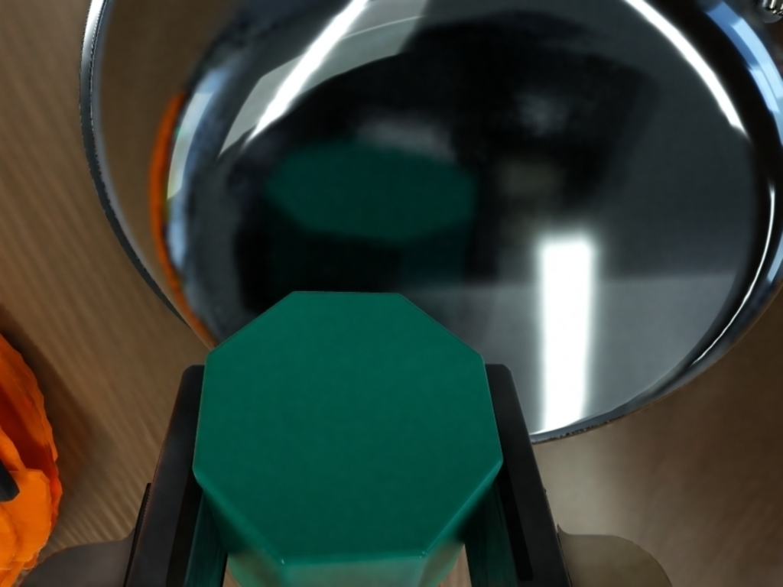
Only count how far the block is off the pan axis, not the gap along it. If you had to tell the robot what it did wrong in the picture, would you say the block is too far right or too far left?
I'd say it's too far left.
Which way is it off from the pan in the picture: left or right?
Left
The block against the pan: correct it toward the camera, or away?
toward the camera
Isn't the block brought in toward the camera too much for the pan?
No
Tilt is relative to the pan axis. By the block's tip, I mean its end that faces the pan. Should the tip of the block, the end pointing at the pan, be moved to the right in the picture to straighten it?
Yes
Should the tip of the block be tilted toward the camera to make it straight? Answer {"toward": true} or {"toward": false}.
{"toward": false}
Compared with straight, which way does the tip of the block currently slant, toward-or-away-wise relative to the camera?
Toward the camera
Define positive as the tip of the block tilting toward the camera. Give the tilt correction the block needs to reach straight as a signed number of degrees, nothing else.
-6.2
